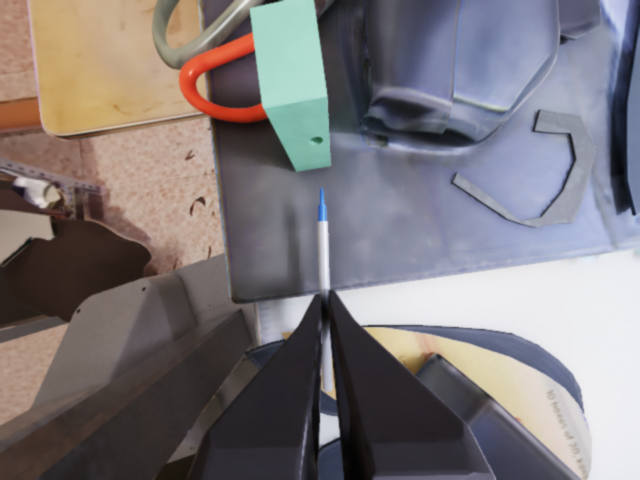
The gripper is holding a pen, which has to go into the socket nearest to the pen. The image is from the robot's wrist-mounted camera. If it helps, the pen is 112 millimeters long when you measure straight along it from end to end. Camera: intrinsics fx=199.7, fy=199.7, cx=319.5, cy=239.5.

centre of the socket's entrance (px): [315, 141]
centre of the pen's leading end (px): [321, 188]
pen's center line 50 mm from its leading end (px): [324, 279]
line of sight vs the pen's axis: 78 deg
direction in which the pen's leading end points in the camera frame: [-0.03, -1.00, -0.04]
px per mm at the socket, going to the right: 2.0
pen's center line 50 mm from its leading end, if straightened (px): [334, 280]
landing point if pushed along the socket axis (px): [316, 149]
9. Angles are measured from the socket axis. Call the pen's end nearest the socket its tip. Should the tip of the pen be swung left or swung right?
It should be swung left.
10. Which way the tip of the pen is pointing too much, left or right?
It points too much to the right.
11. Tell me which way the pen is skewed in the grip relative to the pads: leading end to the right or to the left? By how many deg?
0 deg
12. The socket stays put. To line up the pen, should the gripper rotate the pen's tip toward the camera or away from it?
Rotate the tip 4° away from the camera.
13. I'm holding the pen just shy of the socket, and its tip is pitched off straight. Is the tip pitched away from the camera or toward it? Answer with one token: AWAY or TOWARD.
TOWARD
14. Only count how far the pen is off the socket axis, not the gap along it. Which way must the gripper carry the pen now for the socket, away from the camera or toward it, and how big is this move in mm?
Toward the camera, 9 mm.
